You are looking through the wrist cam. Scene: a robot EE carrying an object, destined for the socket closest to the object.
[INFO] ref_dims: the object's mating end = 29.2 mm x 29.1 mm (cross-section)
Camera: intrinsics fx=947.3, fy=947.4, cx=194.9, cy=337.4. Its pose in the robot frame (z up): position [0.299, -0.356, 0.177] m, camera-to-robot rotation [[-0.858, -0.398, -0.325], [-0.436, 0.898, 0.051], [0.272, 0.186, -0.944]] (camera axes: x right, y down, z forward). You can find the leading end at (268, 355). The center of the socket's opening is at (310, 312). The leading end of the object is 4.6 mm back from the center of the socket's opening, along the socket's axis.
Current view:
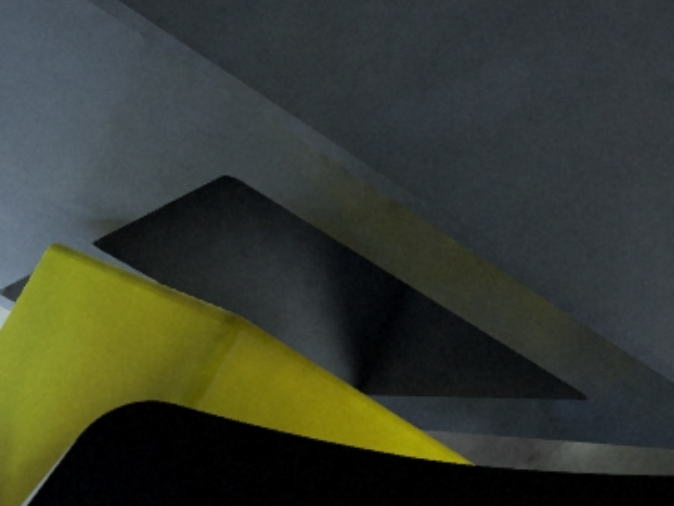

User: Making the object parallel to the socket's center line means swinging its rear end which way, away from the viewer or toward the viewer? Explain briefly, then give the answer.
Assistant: If it were straight, the object would be seen about 77° from end-on
It's seen about 86° from end-on
Its rear end leans 86 - 77 = 9° away from the viewer, so its leading end points toward the viewer
Final answer: Toward
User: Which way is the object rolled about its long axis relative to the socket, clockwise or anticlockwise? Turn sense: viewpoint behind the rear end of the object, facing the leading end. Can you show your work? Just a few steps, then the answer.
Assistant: Across its leading end, its midline runs from (126, 267) to (383, 426)
Matched to the socket, that would run from (109, 262) to (410, 438)
So it's rolled about 15° clockwise
Final answer: Clockwise
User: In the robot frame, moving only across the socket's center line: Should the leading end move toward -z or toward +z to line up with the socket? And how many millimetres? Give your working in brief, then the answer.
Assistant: Move to the right ≈ 1.6 mm, along [-0.91, -0.04, 0.41]
Move away from the viewer ≈ 0.2 mm, along [-0.40, 0.25, -0.88]
z: 1.6 × 0.41 + 0.2 × -0.88 = 0.5 mm
Final answer: 0.5 mm +z
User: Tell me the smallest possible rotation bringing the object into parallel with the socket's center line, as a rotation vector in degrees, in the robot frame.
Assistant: [10, -1, 1]
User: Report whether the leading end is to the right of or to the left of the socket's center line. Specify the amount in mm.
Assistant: 1.6 mm left
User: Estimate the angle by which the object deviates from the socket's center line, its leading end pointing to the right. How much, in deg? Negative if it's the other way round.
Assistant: 5
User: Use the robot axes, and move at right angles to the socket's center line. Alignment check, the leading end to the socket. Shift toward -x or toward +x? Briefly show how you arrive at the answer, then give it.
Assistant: Move to the right ≈ 1.6 mm, along [-0.91, -0.04, 0.41]
Move away from the viewer ≈ 0.2 mm, along [-0.40, 0.25, -0.88]
x: 1.6 × -0.91 + 0.2 × -0.4 = -1.5 mm
Final answer: -x
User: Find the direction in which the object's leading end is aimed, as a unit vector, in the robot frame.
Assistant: [-0.08, -0.99, -0.07]
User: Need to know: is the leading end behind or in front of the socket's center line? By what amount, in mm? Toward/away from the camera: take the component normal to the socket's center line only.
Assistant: 0.2 mm in front
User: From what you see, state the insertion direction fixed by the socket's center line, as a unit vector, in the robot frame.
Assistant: [-0.07, -0.97, -0.25]
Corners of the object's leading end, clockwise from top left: (49, 237), (238, 312), (515, 488), (286, 380)
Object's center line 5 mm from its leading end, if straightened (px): (243, 414)
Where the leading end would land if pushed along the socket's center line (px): (291, 303)
